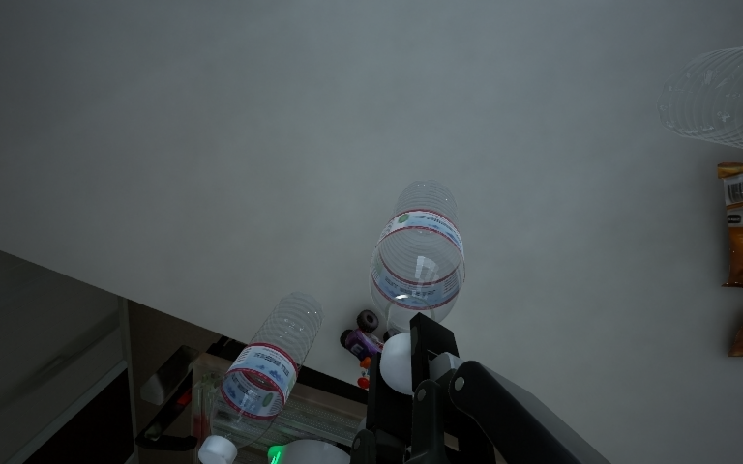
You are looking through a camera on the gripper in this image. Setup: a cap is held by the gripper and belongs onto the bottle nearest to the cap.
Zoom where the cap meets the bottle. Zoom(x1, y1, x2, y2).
zoom(360, 280, 480, 400)
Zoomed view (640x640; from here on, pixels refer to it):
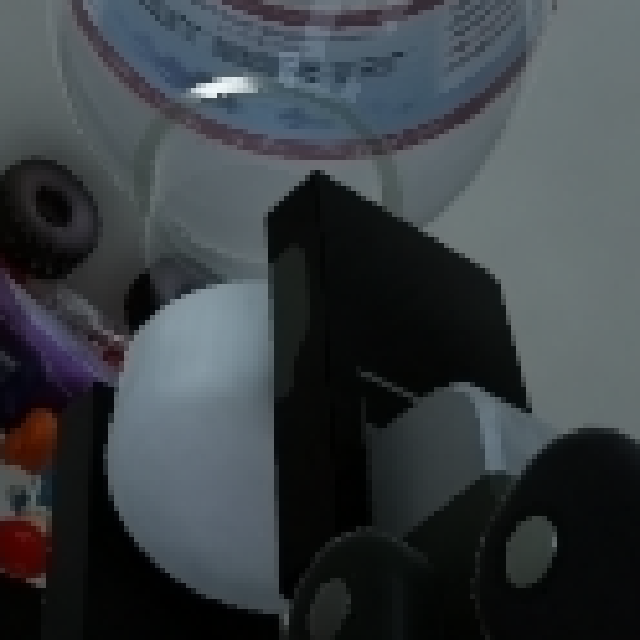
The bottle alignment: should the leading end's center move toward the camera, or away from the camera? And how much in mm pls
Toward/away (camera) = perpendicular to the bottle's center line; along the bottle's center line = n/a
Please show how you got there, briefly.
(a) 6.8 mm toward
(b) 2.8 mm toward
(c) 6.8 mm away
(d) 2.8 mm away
Leading end at (275, 403), bottle at (256, 259)
Gap along the axis ≈ 15.2 mm
Pushed straight on, it lands at (288, 287)
Its miss has a component of 22.4 px away from the camera
Scale that way ≈ 7.96 px/mm
Offset = 22.4 / 7.96 = 2.8 mm
So: b
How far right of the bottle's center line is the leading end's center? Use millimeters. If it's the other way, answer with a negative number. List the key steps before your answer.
Leading end at (275, 403), bottle at (256, 259)
Gap along the axis ≈ 15.2 mm
Pushed straight on, it lands at (288, 287)
Its miss has a component of 35.6 px right
Scale that way ≈ 10.34 px/mm
Offset = 35.6 / 10.34 = 3.4 mm
So: 3.4
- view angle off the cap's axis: 44°
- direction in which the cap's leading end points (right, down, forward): [0.20, -0.39, 0.90]
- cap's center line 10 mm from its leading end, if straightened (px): (266, 490)
